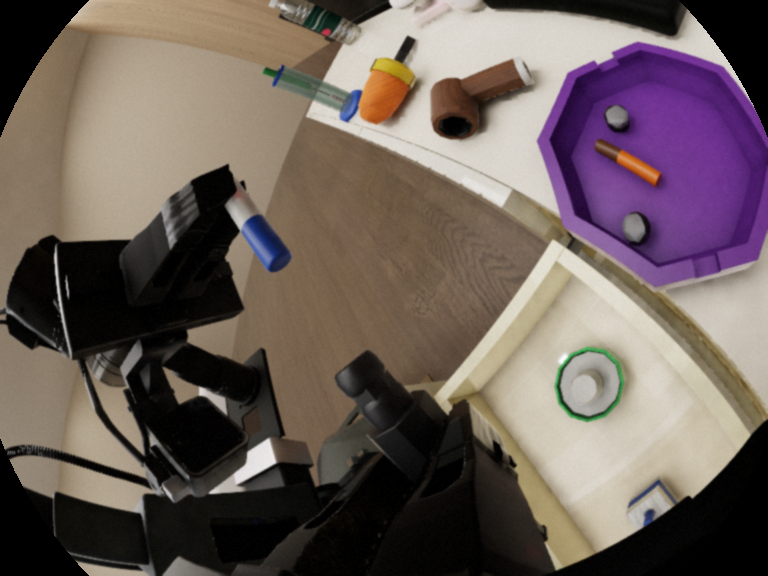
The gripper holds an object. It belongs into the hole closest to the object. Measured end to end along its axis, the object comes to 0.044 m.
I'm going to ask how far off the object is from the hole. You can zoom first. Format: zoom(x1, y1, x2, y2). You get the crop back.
zoom(180, 130, 470, 420)
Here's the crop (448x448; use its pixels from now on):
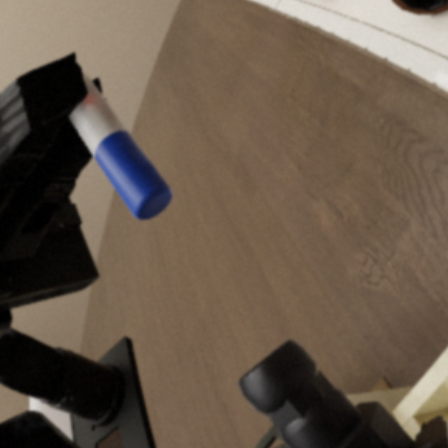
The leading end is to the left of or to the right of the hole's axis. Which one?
right
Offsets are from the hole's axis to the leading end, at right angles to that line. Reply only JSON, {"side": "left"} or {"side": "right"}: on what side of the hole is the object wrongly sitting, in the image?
{"side": "right"}
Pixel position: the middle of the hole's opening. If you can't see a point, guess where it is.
x=264, y=360
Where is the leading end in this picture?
x=155, y=206
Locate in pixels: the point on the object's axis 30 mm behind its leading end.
x=86, y=108
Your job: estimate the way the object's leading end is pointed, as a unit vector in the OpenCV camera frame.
[0.65, 0.75, -0.14]
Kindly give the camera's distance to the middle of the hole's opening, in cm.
8.0 cm
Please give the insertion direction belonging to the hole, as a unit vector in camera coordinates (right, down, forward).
[0.64, 0.76, -0.12]
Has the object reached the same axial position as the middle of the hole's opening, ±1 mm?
no
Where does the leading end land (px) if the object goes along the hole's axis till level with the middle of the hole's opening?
x=271, y=354
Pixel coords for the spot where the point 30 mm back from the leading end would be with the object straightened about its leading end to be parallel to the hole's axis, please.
x=85, y=106
